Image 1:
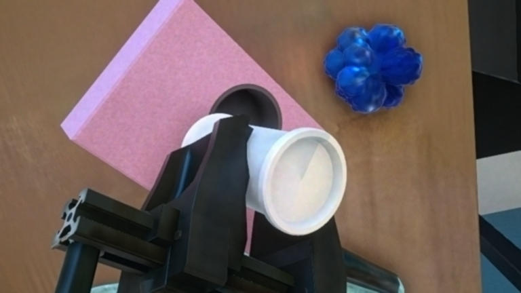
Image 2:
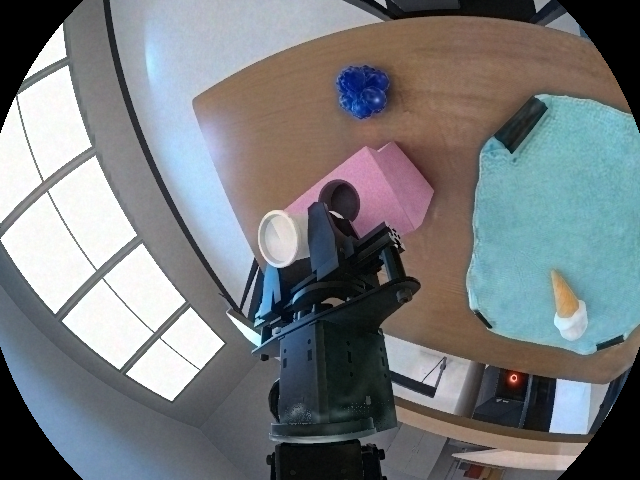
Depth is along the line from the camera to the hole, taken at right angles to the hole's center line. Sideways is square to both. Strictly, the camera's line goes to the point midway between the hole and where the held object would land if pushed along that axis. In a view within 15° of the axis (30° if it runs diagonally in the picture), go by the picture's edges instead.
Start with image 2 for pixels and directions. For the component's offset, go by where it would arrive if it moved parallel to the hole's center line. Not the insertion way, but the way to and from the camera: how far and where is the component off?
4 mm too far from the camera
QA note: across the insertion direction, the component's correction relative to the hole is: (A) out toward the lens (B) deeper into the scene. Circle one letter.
A
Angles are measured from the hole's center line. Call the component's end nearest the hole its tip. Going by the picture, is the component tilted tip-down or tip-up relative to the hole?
tip-down
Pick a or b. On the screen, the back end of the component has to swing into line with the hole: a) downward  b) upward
a
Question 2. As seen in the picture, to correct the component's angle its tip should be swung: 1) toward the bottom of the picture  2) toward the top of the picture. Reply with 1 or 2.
2
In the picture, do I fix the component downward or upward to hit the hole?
Fix it upward in the picture.
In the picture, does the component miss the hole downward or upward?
It misses downward in the picture.
